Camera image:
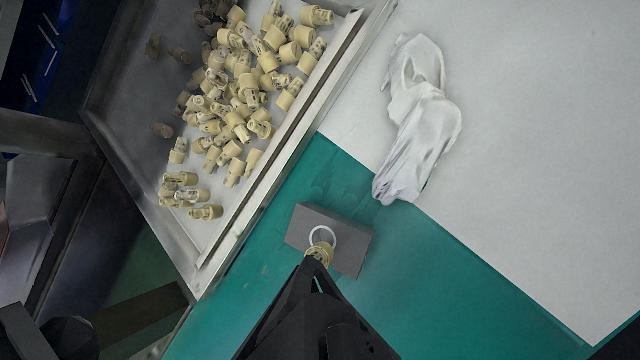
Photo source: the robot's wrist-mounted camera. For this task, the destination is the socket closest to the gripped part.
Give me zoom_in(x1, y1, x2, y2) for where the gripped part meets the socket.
zoom_in(280, 200, 380, 300)
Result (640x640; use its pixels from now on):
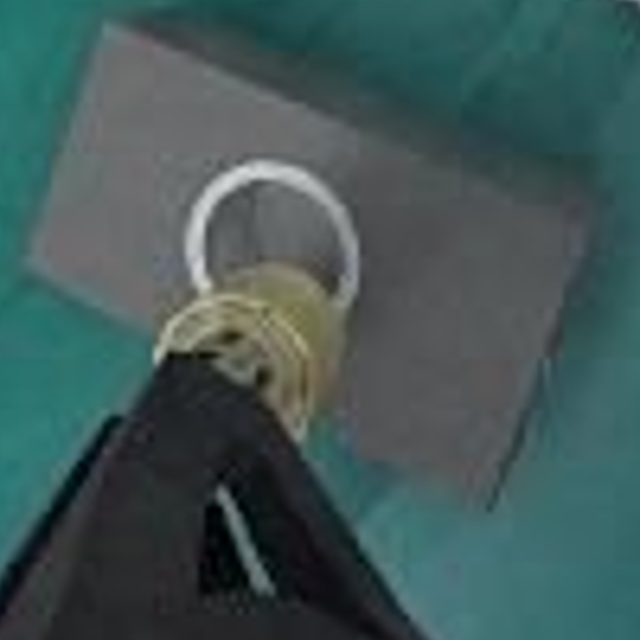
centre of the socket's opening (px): (271, 254)
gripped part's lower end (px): (277, 331)
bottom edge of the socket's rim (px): (271, 331)
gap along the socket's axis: 11 mm
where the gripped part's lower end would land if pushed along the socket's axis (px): (302, 310)
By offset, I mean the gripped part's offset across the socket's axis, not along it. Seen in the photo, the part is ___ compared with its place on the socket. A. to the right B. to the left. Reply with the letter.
A
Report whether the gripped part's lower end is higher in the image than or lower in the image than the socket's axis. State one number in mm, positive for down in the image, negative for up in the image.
8
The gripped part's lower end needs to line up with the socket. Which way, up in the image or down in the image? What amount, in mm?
up, 8 mm
